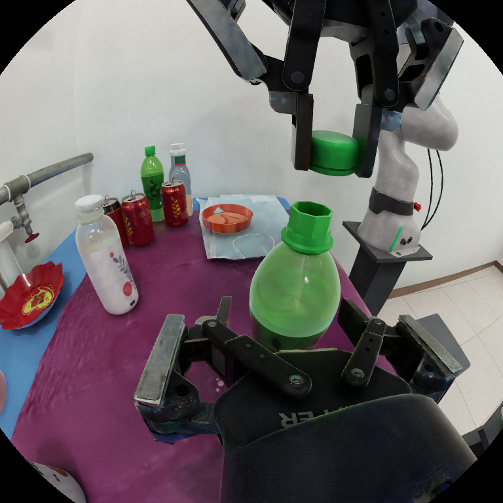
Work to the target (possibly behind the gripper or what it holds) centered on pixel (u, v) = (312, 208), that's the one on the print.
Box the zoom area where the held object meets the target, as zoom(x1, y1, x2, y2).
zoom(260, 110, 390, 240)
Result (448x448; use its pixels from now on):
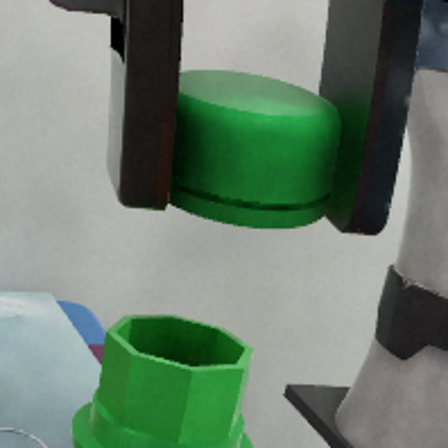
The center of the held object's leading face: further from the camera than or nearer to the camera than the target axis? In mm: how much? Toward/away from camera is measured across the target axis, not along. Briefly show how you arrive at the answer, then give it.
Leading end at (236, 187), target at (181, 339)
Gap along the axis ≈ 24.7 mm
Pushed straight on, it lands at (213, 329)
Its miss has a component of 16.3 px further from the camera
Scale that way ≈ 1.98 px/mm
Offset = 16.3 / 1.98 = 8.2 mm
=> Further, 8.2 mm
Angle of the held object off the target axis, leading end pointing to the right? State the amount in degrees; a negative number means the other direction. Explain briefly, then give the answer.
Leading end at (236, 187)
10 mm back along its center line: (244, 129)
If it were straight, that would be at (244, 127)
The difference has a component of 0.8 px to the left
At about 6.45 px/mm, that's 0.8 / 6.45 = 0.1 mm
Its upper end leans asin(0.1 / 10) = 1° that way, so its leading end points to the right
=> +1
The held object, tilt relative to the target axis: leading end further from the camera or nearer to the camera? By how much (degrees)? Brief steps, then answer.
If it were straight, the held object would be seen about 82° from end-on
It's seen about 68° from end-on
Its upper end leans 82 - 68 = 14° nearer to the camera, so its leading end points further from the camera
=> Further, 14°
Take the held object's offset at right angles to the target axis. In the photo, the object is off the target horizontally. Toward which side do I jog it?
The left side
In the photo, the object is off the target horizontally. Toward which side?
The right side
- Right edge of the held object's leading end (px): (326, 205)
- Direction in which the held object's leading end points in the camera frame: [0.06, 0.68, 0.73]
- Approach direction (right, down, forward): [-0.04, 0.83, 0.55]
